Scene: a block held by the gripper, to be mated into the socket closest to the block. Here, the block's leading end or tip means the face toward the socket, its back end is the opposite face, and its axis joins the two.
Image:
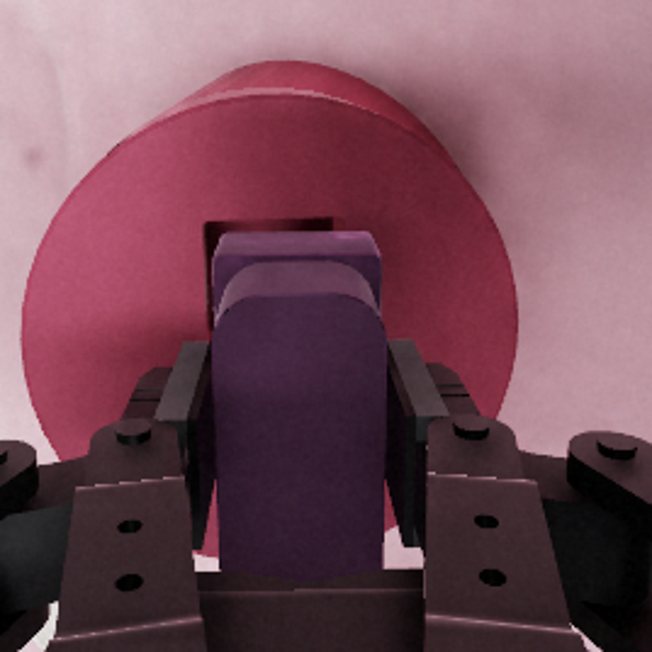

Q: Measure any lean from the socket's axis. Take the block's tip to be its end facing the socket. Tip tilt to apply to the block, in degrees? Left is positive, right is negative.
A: +5°

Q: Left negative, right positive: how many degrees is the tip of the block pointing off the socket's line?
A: 5°

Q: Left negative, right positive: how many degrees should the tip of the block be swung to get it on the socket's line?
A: -5°

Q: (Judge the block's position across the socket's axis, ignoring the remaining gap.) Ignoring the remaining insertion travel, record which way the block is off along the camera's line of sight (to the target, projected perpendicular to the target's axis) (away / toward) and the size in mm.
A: Toward, 4.9 mm

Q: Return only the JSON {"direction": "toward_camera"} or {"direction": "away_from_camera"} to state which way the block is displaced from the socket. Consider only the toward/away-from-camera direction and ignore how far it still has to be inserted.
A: {"direction": "toward_camera"}

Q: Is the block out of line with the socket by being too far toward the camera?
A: Yes

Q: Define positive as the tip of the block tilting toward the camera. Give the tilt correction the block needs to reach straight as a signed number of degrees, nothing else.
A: 2

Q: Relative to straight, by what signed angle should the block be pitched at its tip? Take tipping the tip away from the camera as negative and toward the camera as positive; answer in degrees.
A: +2°

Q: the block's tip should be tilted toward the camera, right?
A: yes

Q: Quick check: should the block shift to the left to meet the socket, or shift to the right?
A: It should shift to the left.
